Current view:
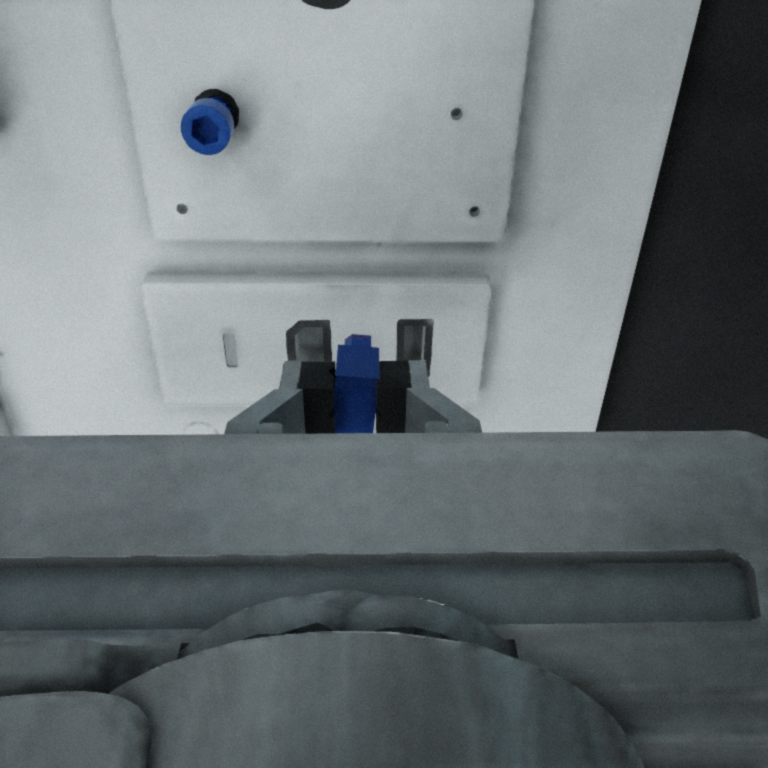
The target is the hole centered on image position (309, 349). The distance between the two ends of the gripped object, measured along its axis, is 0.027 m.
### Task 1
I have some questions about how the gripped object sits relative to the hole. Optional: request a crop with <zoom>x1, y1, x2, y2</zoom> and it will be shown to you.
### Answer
<zoom>250, 240, 490, 480</zoom>
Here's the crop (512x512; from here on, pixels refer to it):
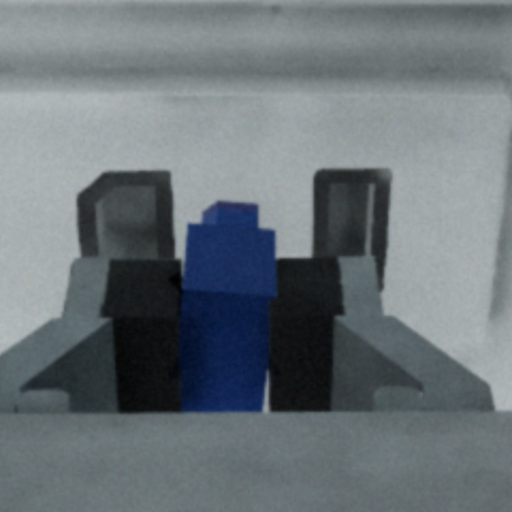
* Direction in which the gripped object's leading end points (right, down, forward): [-0.02, -0.56, 0.83]

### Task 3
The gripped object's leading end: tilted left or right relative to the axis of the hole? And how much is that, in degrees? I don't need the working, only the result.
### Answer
Right, 0.3°
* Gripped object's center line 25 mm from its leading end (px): (223, 351)
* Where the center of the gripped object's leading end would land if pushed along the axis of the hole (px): (227, 164)
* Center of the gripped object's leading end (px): (226, 251)
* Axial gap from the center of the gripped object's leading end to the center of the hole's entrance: 25.3 mm
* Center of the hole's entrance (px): (126, 234)
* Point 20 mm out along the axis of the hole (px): (118, 304)

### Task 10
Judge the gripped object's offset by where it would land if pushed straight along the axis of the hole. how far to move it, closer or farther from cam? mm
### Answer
farther, 14.6 mm

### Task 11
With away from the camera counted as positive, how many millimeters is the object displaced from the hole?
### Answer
-14.6 mm

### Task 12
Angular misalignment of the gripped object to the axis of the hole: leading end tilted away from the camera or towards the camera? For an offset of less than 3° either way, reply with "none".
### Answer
none
